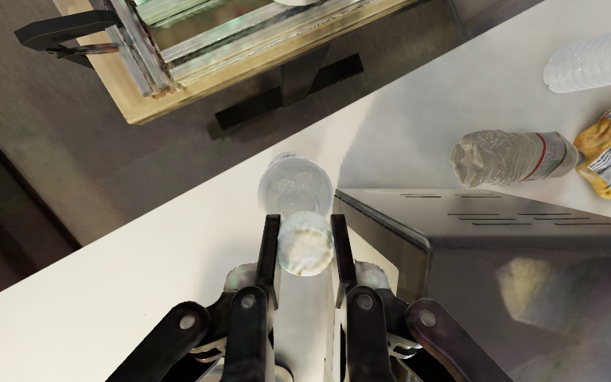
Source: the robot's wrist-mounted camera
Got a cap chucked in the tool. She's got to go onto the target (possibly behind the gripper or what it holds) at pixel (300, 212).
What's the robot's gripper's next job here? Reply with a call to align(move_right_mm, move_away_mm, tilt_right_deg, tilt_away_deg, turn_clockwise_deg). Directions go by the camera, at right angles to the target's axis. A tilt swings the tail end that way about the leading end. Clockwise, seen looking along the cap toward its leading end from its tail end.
align(0.5, -2.0, 6, -5, 0)
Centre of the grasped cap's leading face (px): (305,236)
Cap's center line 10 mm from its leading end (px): (305,247)
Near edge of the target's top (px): (295,194)
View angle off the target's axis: 17.3°
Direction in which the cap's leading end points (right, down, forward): [-0.01, -0.30, 0.95]
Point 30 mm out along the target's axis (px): (304,229)
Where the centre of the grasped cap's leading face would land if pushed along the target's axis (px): (300,215)
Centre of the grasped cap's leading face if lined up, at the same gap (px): (305,232)
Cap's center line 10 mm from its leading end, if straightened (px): (307,245)
